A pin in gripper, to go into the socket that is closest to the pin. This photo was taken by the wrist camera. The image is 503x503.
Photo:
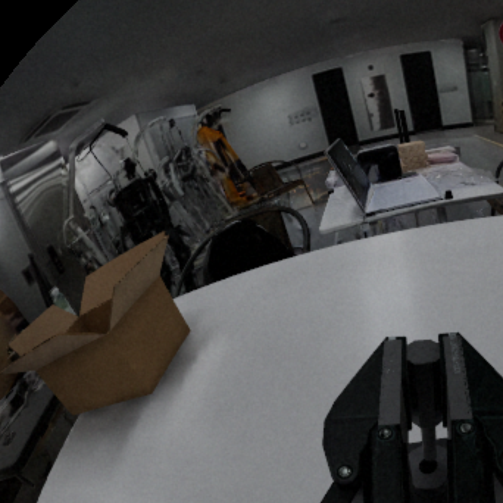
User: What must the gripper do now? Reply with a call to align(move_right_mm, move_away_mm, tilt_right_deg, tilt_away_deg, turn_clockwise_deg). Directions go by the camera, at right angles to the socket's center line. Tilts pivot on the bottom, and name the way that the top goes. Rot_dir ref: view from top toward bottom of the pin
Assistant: align(-2.0, -1.4, -7, -3, 0)

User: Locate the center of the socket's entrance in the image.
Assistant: [428, 465]

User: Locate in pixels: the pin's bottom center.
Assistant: [430, 456]

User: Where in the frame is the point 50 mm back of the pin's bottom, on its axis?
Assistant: [423, 365]

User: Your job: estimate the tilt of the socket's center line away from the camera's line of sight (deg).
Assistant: 35°

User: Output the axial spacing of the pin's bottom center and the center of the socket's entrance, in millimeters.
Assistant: 4.1 mm

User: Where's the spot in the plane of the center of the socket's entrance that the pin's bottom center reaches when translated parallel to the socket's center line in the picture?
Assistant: [431, 462]
